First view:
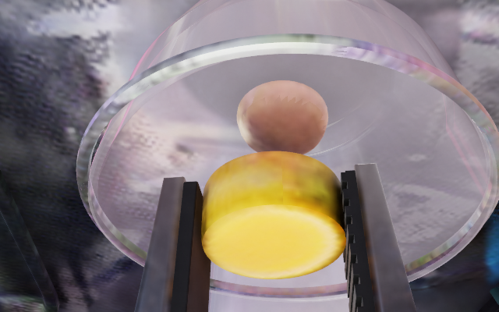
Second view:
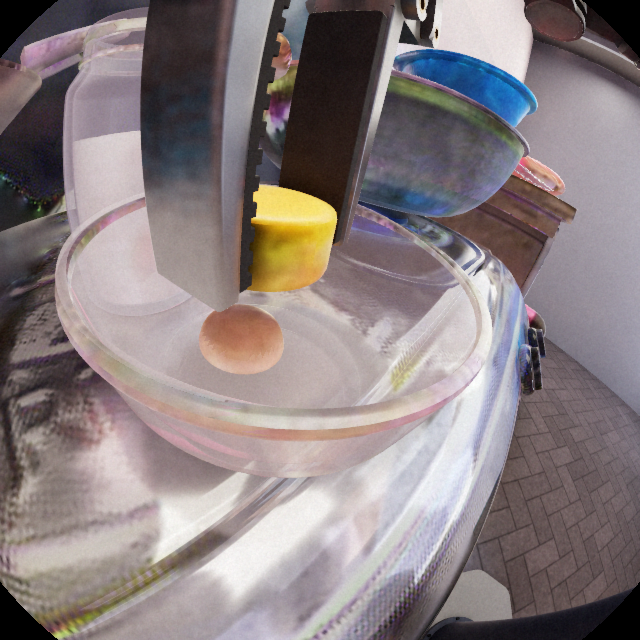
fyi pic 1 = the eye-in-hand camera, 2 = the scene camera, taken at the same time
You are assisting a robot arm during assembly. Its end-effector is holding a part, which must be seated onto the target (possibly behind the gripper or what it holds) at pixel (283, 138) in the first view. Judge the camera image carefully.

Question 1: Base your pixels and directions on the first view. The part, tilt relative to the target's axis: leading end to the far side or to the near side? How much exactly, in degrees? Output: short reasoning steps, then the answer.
If it were straight, the part would be seen about 54° from end-on
It's seen about 53° from end-on
Its rear end leans 54 - 53 = 1° to the near side, so its leading end points to the far side
Final answer: Far side, 1 degree
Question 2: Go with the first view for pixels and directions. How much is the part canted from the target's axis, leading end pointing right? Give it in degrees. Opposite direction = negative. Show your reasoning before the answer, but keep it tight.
Leading end at x=272, y=193
10 mm back along its center line: x=272, y=230
If it were straight, that would be at x=272, y=230
The difference has a component of 0.1 px left
At about 4.54 px/mm, that's 0.1 / 4.54 = 0.0 mm
Its rear end leans asin(0.0 / 10) = 0° that way
Final answer: 0
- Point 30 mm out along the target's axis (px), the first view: x=285, y=238
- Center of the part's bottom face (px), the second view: x=261, y=256
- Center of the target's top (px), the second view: x=241, y=320
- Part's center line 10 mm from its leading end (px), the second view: x=267, y=217
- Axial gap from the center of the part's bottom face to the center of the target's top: 19.2 mm
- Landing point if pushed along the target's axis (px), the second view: x=254, y=320
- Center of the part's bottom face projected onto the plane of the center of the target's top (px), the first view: x=272, y=132
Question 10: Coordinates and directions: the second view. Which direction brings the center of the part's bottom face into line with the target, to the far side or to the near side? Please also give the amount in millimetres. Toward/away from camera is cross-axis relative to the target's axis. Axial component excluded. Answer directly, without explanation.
Near side, 0.5 mm
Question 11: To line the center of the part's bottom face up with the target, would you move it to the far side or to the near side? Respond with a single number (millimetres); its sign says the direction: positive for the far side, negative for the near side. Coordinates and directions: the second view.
-0.5
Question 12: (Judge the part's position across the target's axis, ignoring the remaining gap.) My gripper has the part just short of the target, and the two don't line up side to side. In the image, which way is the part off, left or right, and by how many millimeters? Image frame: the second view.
Right, 3.6 mm
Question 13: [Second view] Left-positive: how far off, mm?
-3.6 mm
